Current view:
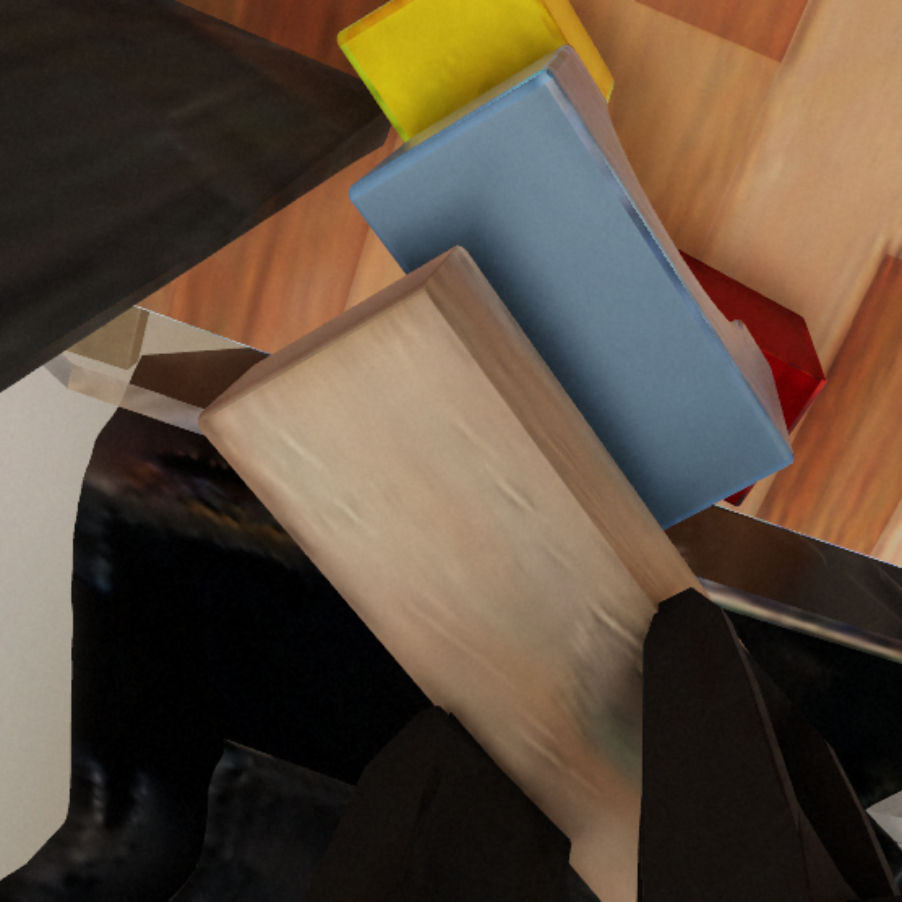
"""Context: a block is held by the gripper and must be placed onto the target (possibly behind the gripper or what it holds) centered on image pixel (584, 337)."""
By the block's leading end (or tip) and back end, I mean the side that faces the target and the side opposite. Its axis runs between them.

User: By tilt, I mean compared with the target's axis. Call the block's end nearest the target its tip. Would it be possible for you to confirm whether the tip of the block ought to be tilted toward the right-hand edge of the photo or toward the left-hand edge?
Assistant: It ought to be tilted toward the left-hand edge.
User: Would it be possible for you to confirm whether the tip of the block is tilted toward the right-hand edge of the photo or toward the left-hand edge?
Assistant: It is tilted toward the right-hand edge.
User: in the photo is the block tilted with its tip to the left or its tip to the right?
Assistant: right
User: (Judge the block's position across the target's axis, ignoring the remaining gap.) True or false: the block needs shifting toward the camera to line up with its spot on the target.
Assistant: True
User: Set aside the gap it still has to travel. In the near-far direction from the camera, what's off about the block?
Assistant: It's too far from the camera.
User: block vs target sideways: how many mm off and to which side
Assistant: 4.1 mm, right
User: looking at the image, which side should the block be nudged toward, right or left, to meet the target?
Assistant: left
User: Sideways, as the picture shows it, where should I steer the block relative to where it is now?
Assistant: Further left
